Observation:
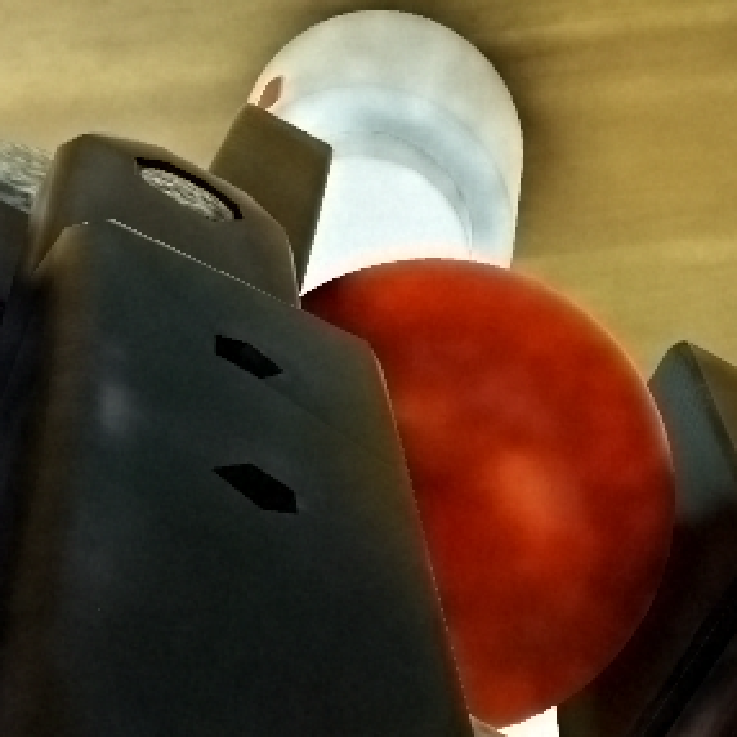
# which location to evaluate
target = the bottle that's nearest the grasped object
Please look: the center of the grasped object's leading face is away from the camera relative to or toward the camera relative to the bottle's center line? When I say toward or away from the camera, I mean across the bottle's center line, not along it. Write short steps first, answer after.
Leading end at (432, 488), bottle at (358, 266)
Gap along the axis ≈ 65.0 mm
Pushed straight on, it lands at (445, 221)
Its miss has a component of 56.7 px toward the camera
Scale that way ≈ 10.02 px/mm
Offset = 56.7 / 10.02 = 5.7 mm
=> toward
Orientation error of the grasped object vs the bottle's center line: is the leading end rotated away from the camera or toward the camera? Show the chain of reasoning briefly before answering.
If it were straight, the grasped object would be seen about 23° from end-on
It's seen about 18° from end-on
Its tail end leans 23 - 18 = 5° toward the camera, so its leading end points away from the camera
=> away
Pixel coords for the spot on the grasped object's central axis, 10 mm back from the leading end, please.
(438, 542)
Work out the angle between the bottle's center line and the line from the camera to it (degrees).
17 degrees
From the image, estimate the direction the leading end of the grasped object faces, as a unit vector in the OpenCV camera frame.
[-0.07, -0.30, 0.95]
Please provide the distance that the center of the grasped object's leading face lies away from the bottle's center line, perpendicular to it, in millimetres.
9.6 mm
